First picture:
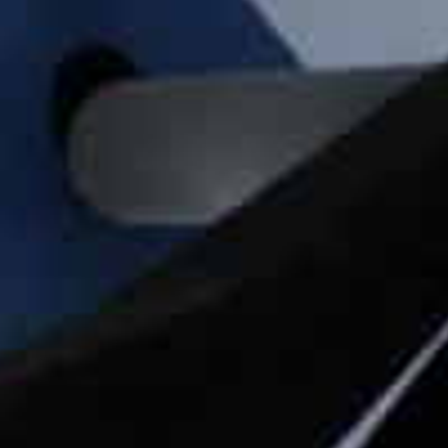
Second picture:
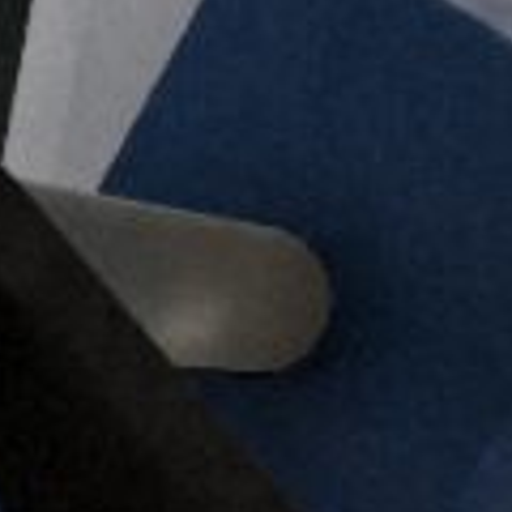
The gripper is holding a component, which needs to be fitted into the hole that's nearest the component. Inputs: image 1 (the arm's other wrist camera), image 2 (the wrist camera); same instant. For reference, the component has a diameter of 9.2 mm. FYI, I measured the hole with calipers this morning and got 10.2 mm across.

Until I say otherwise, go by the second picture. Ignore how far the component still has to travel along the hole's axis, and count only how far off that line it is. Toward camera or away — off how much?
2.3 mm toward the camera.
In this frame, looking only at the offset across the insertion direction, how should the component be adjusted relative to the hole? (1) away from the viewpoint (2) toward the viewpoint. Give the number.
1
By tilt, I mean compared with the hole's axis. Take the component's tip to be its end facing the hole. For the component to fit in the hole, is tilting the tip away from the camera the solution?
No
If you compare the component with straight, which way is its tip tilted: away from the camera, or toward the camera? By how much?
Away from the camera, 9 degrees
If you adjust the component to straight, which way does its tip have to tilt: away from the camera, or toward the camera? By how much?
Toward the camera, 9 degrees
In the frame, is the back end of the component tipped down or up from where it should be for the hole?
down
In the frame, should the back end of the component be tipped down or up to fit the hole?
up
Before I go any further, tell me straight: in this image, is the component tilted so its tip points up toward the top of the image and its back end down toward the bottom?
Yes
